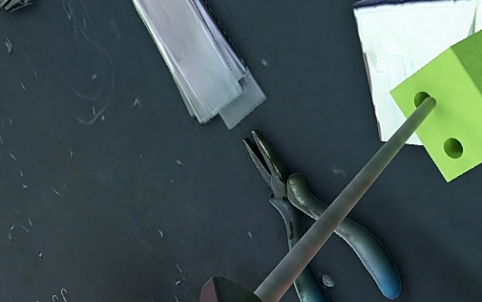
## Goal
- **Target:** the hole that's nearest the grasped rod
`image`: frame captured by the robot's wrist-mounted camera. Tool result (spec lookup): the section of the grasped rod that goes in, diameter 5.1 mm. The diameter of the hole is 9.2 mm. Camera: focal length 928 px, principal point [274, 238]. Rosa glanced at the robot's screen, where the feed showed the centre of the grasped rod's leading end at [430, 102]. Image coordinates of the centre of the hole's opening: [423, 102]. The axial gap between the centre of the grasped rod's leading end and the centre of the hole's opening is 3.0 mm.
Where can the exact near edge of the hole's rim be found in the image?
[431, 97]
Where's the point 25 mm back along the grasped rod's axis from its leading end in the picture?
[419, 116]
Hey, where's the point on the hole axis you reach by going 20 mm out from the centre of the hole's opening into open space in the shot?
[396, 118]
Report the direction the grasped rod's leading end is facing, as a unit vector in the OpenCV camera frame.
[0.32, -0.33, 0.89]
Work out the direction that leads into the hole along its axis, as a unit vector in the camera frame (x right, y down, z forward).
[0.64, -0.42, 0.65]
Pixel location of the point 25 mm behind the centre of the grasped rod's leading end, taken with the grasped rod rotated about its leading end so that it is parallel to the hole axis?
[395, 123]
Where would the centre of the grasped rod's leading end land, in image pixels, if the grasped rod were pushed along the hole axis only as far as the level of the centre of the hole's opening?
[434, 100]
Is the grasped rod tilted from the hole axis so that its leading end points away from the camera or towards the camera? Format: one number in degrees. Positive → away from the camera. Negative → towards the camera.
+23.5
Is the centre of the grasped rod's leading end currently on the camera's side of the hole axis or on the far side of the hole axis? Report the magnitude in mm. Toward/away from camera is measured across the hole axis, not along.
5.1 mm to the camera's side
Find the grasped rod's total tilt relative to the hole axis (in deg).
23.9
